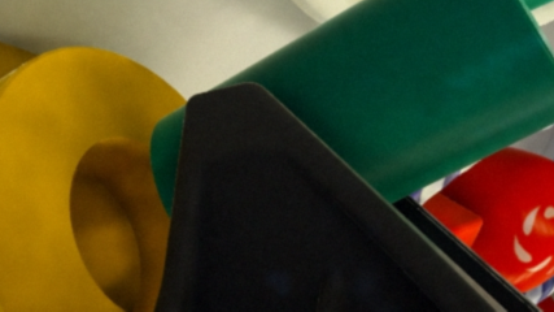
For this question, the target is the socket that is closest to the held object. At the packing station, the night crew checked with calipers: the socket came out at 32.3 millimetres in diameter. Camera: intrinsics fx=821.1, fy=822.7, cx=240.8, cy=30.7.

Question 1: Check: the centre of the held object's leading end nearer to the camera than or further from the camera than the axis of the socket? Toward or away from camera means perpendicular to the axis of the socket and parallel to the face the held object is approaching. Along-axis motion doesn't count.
further

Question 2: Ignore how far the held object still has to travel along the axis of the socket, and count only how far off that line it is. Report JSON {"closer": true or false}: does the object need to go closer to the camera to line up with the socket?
{"closer": true}

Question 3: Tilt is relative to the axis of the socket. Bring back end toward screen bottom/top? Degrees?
Toward screen bottom, 4°

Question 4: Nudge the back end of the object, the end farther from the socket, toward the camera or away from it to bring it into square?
Toward the camera

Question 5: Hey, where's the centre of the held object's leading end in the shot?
(204, 194)

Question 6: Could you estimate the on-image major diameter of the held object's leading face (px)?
178

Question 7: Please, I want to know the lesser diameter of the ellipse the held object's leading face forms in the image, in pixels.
78

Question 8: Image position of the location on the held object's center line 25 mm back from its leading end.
(329, 126)

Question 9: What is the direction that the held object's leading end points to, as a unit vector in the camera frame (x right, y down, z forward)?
[-0.81, 0.49, 0.32]

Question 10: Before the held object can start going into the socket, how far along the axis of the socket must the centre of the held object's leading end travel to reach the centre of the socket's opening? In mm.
13.7 mm

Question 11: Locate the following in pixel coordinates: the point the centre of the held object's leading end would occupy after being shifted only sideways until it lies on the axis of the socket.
(199, 198)

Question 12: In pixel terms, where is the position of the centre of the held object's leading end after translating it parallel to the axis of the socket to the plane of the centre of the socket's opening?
(145, 220)
